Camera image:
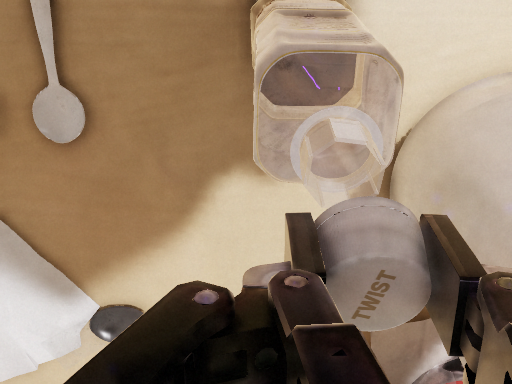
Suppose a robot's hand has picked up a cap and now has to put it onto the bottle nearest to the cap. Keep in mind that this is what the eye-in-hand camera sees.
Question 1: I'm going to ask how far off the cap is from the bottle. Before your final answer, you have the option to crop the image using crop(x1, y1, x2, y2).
crop(232, 50, 512, 330)
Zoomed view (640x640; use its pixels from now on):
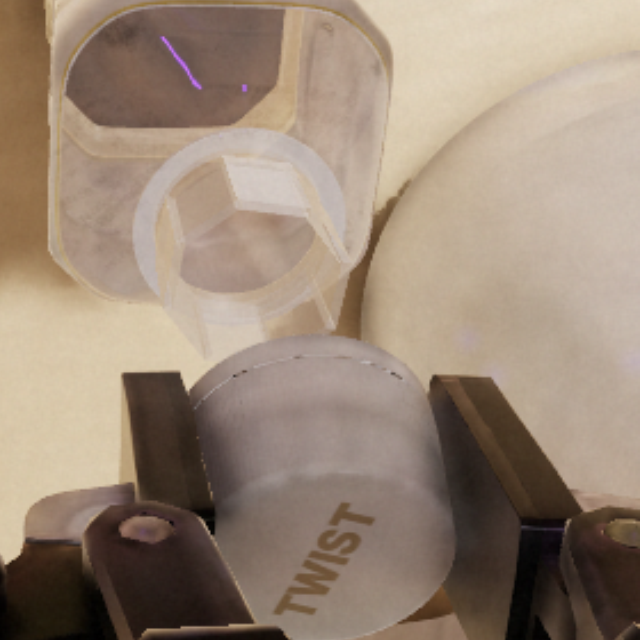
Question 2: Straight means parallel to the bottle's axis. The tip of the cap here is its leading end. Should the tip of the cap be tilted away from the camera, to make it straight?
Yes
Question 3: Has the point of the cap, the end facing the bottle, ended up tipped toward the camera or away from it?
Toward the camera
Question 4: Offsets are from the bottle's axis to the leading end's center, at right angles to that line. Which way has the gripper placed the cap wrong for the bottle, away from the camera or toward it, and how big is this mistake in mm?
Away from the camera, 8.3 mm.
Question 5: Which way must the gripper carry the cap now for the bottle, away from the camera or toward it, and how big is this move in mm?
Toward the camera, 8.3 mm.
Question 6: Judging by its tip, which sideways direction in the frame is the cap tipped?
Right
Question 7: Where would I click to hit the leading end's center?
(300, 433)
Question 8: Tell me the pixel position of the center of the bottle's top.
(256, 286)
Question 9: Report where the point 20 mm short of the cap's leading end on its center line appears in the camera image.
(323, 554)
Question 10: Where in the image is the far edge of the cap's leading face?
(329, 518)
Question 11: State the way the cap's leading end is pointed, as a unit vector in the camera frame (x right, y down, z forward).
[0.01, -0.62, 0.79]
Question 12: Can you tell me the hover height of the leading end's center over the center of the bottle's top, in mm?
26.6 mm
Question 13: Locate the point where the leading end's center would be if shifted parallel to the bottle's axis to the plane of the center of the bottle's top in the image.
(270, 337)
